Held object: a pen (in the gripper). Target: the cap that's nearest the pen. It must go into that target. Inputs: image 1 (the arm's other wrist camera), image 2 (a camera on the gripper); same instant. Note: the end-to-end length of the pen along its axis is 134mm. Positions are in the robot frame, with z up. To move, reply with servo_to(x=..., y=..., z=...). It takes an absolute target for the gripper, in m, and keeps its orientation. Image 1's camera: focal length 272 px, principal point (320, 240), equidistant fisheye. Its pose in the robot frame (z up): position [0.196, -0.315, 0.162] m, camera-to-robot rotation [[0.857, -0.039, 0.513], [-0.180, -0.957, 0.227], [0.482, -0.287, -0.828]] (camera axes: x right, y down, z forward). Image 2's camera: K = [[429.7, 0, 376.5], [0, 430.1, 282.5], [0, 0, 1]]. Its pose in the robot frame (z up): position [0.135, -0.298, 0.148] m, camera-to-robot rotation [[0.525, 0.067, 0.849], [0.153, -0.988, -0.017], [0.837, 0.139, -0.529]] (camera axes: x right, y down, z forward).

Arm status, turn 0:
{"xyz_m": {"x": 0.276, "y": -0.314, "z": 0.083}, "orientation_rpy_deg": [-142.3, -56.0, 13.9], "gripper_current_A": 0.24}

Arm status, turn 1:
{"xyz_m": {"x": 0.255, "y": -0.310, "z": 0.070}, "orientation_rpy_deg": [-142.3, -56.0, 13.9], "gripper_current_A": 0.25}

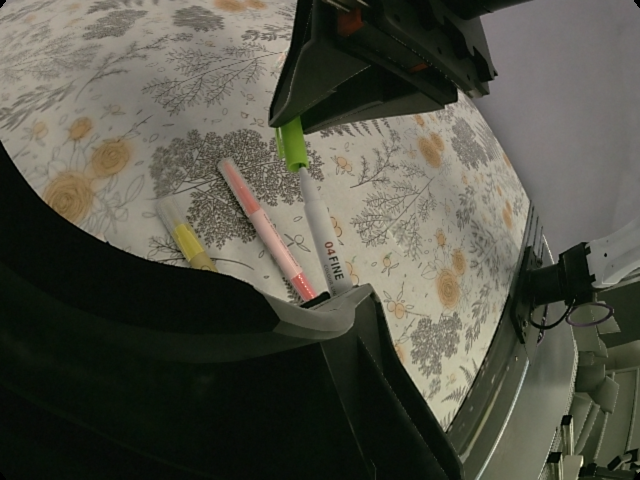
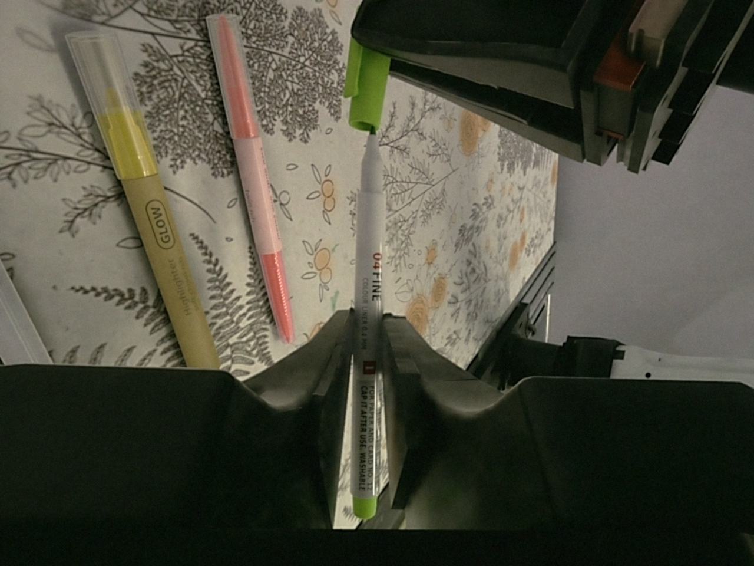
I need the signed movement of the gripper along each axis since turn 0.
{"x": -0.021, "y": 0.004, "z": -0.013}
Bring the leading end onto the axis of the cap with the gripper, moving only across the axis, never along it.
servo_to(x=0.256, y=-0.310, z=0.065)
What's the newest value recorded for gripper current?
0.25 A
